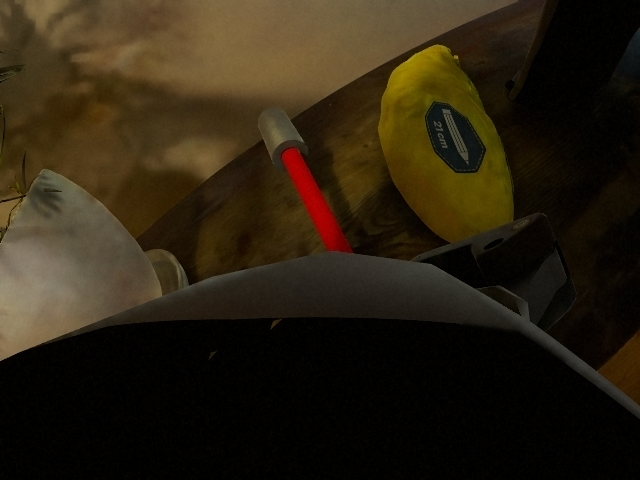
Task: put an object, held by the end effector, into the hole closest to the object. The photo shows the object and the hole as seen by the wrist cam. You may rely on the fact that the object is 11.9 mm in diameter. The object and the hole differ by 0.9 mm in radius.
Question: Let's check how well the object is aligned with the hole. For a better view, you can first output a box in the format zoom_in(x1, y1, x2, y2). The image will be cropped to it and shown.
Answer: zoom_in(240, 100, 340, 200)
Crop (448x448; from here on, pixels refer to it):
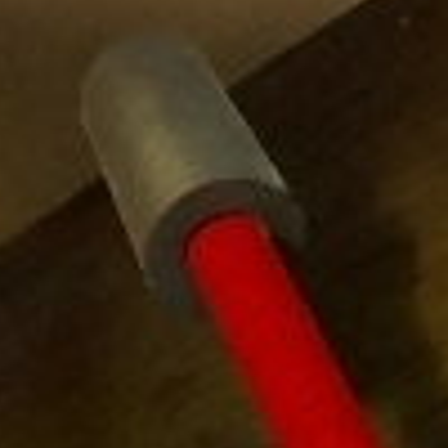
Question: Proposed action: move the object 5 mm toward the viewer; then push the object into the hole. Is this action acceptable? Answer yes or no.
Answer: No. That move goes the wrong way. Swing the object's rear end 21° toward the viewer, pivoting on its leading end. Move the object 5 mm away from the viewer. Then push it straight in.
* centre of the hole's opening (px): (226, 251)
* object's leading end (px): (219, 235)
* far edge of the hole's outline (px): (244, 286)
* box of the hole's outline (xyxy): [181, 211, 271, 291]
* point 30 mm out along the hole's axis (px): (282, 361)
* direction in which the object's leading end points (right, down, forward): [-0.42, -0.84, 0.34]
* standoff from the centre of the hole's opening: 2 mm
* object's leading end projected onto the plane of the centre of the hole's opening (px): (215, 228)
